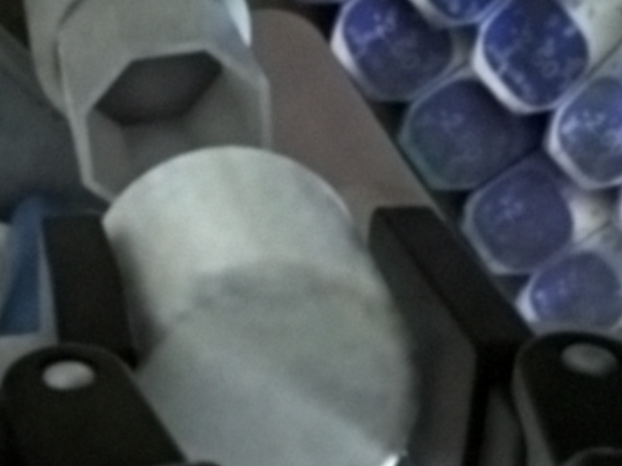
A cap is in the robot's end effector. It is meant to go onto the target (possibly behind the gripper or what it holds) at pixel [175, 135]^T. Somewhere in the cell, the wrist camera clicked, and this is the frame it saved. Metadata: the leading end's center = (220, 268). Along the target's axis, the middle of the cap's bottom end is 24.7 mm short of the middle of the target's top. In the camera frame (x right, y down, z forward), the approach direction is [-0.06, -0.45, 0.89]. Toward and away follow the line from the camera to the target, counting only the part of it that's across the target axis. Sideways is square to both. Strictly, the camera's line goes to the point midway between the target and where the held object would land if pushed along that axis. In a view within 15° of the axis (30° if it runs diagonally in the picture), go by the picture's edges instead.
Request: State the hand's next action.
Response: Swing the cap's back end 4° away from the viewer, pivoting on its leading end. Move the cap 8 mm toward the viewer. Then slide it straight on.
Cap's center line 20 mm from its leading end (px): (248, 344)
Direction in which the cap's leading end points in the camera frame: [-0.04, -0.39, 0.92]
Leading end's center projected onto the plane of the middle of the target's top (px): (189, 183)
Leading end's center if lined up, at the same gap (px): (205, 216)
